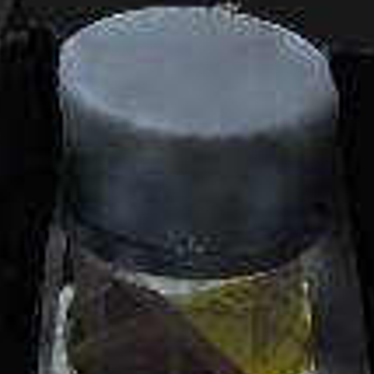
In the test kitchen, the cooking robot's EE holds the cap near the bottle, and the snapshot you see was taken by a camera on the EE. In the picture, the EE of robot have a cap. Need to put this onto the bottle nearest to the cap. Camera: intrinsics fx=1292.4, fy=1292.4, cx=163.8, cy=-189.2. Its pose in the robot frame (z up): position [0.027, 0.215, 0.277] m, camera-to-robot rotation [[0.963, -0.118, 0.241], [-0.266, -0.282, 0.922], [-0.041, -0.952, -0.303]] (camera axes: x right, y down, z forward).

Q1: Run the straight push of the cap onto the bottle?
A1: No. Swing the cap's upper end 6° left, pivoting on its bottom. Then push it straight on.
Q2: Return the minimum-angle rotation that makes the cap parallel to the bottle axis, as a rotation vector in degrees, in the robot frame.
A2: [0, -6, 0]
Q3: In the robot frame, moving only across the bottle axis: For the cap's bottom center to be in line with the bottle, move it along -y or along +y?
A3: -y
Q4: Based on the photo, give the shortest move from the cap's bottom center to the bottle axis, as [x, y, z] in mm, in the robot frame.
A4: [-0.8, -1.3, 0.0]
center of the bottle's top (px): (184,218)
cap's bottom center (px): (187,191)
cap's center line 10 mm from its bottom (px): (194,102)
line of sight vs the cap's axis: 57°
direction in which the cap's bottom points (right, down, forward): [-0.06, 0.96, 0.28]
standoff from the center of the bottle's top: 2.1 mm
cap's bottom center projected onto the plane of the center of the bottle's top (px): (188,209)
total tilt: 6°
